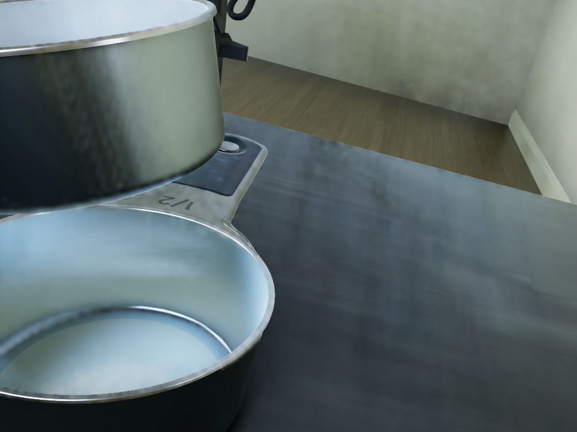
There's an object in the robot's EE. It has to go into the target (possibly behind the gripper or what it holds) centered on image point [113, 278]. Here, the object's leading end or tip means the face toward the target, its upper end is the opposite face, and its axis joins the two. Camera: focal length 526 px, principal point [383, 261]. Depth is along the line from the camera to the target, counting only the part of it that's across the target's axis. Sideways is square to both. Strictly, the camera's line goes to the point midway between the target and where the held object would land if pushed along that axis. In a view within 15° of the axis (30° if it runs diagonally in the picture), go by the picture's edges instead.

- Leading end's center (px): [90, 155]
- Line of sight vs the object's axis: 71°
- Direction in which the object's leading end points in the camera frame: [0.02, 0.83, 0.55]
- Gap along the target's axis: 28.5 mm
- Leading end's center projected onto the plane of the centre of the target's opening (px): [95, 271]
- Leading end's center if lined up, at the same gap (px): [110, 162]
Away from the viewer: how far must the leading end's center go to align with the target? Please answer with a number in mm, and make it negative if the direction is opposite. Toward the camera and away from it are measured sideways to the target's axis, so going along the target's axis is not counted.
-3.2
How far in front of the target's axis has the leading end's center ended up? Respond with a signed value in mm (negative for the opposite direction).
-3.2
